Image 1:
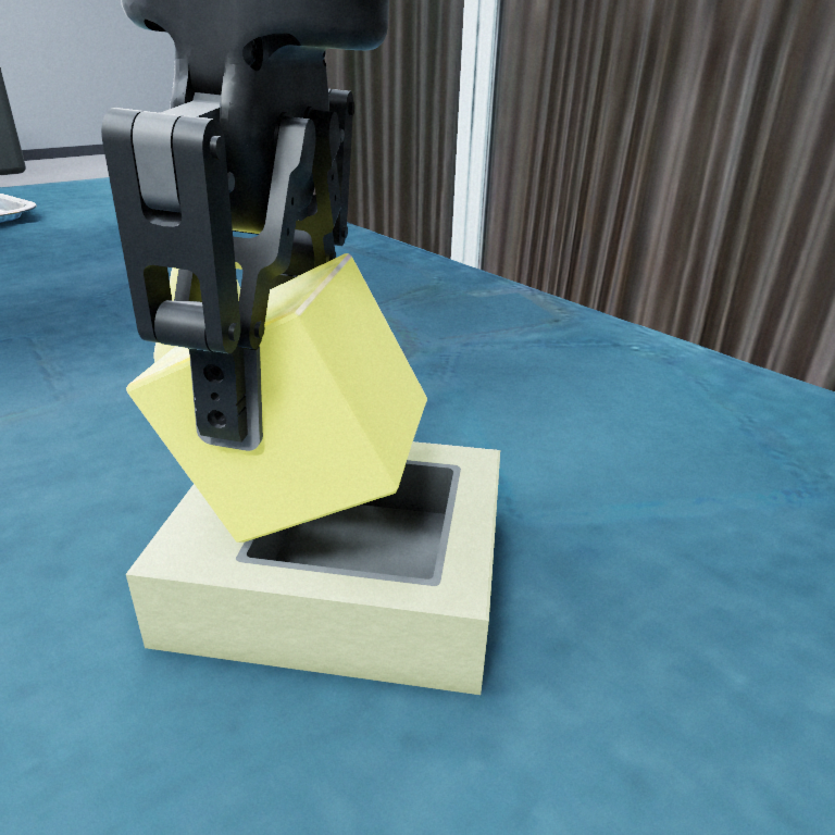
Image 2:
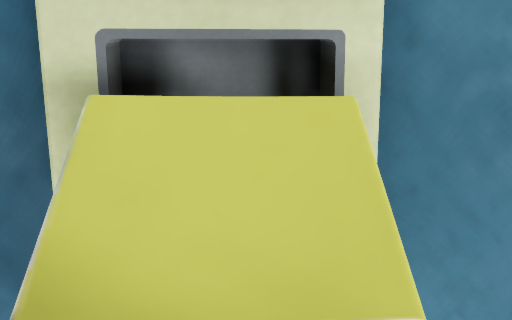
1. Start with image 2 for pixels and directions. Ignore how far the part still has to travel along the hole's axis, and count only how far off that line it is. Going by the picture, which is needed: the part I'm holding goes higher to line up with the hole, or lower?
higher
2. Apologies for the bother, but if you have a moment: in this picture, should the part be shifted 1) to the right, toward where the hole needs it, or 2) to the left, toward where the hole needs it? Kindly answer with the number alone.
1
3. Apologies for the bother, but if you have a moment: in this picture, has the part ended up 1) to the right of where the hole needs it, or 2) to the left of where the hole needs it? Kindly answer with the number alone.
2
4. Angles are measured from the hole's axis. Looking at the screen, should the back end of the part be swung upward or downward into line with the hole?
upward
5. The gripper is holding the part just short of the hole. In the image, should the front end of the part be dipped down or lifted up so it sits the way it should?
down
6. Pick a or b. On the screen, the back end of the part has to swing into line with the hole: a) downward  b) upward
b
